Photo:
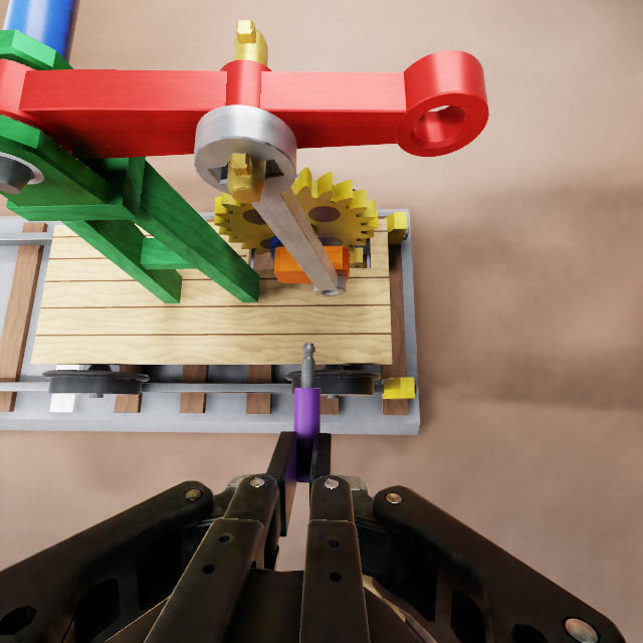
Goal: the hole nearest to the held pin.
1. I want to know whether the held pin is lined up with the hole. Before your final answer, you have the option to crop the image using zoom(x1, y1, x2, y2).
zoom(240, 270, 390, 420)
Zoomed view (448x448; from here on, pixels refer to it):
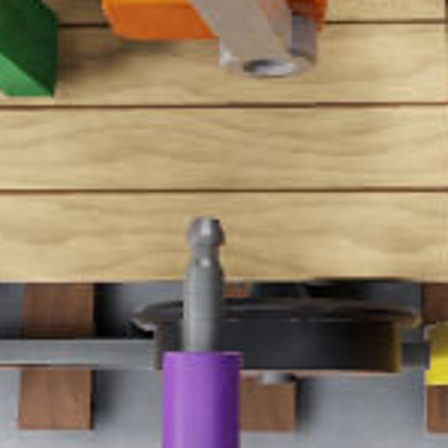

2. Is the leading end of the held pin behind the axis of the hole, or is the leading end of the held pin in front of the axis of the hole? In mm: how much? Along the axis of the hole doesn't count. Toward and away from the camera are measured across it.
1.9 mm behind

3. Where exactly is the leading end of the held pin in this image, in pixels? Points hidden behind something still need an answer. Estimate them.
[205, 219]

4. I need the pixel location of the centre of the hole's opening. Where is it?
[268, 66]

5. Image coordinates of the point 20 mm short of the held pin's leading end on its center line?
[202, 354]

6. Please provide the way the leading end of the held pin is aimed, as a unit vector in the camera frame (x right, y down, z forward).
[0.01, -0.98, 0.19]

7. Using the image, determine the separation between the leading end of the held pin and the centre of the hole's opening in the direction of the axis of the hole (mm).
23.3

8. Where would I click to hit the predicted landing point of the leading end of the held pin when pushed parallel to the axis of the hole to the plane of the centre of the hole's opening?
[206, 69]

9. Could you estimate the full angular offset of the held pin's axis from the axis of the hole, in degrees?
1
